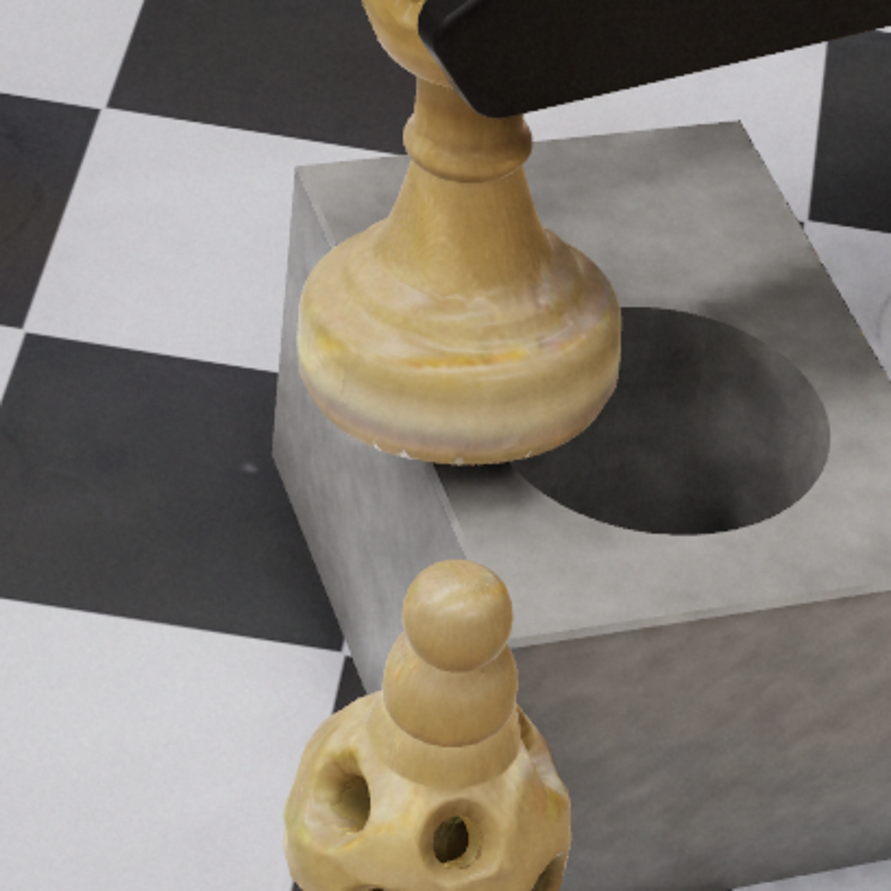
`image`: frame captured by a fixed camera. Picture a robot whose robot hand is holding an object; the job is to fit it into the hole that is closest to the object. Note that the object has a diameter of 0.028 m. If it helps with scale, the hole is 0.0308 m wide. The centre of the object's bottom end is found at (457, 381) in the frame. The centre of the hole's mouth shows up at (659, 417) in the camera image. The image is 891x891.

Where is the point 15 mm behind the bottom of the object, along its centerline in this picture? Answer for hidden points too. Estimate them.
(464, 234)

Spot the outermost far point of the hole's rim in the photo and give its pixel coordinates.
(671, 309)

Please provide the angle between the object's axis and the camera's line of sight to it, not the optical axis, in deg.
57

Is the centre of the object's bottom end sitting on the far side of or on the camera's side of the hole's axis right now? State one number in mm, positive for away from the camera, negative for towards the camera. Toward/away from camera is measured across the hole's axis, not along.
-3.6

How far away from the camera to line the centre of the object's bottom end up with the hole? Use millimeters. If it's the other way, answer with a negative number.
3.6

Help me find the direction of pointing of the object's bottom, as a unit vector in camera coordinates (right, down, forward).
[-0.08, 0.83, 0.56]

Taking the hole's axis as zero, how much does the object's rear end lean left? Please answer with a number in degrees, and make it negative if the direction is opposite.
4

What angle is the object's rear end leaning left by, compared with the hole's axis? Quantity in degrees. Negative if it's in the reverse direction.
4

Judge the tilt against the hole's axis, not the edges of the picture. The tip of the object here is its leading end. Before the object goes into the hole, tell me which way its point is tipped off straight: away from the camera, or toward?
Toward

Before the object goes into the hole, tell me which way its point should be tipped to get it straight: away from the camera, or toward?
Away

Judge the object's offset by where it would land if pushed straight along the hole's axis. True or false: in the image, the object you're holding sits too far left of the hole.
True

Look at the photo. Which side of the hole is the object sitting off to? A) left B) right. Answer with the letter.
A

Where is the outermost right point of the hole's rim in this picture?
(830, 442)

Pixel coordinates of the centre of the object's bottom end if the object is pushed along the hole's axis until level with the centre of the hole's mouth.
(453, 414)
